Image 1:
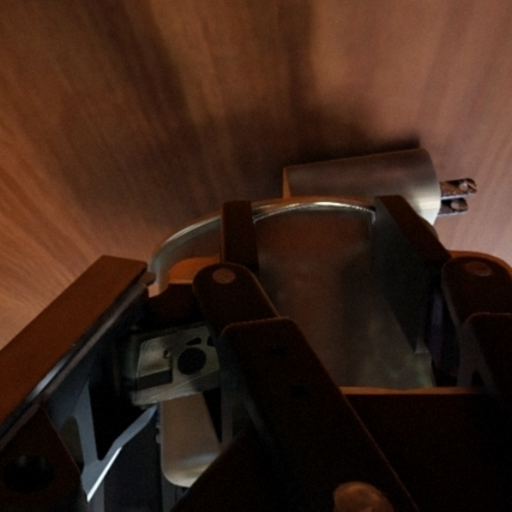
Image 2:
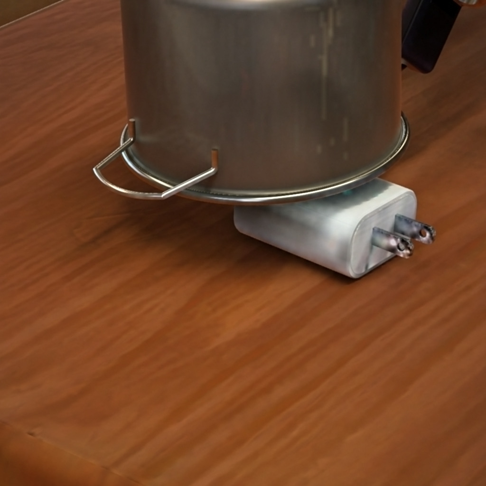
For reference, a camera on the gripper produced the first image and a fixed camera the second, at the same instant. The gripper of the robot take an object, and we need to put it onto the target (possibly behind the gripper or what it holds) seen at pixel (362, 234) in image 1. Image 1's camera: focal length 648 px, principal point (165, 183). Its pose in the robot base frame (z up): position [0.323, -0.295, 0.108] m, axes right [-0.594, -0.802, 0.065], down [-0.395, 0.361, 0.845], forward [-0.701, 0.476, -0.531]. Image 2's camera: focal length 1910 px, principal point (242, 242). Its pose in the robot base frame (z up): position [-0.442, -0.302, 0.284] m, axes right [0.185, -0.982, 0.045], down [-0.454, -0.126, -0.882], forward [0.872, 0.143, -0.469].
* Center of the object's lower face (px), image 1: (288, 260)
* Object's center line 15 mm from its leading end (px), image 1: (293, 302)
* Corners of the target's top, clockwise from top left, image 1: (293, 223), (443, 204), (425, 245), (292, 261)
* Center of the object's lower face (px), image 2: (265, 139)
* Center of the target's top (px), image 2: (327, 179)
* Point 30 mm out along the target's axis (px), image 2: (333, 95)
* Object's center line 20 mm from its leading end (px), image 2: (263, 84)
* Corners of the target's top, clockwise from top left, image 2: (241, 171), (296, 144), (413, 187), (359, 217)
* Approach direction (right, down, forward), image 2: [-0.05, 0.88, 0.47]
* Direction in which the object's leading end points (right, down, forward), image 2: [0.04, 0.88, 0.48]
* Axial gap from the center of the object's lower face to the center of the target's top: 6.0 mm
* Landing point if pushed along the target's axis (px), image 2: (264, 155)
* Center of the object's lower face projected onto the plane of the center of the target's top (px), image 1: (285, 244)
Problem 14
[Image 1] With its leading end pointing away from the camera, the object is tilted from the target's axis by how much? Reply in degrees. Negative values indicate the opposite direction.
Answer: -3
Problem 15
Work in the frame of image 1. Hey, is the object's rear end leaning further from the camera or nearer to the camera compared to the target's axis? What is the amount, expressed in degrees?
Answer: 3 degrees further
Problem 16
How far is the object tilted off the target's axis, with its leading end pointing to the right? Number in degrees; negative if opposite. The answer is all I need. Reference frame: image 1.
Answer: 4
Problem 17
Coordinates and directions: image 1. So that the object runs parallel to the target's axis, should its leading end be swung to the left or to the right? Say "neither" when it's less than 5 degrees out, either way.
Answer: neither
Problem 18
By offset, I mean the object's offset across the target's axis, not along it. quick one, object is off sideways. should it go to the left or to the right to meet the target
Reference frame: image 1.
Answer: to the right
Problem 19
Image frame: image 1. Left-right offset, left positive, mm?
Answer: 26.0 mm
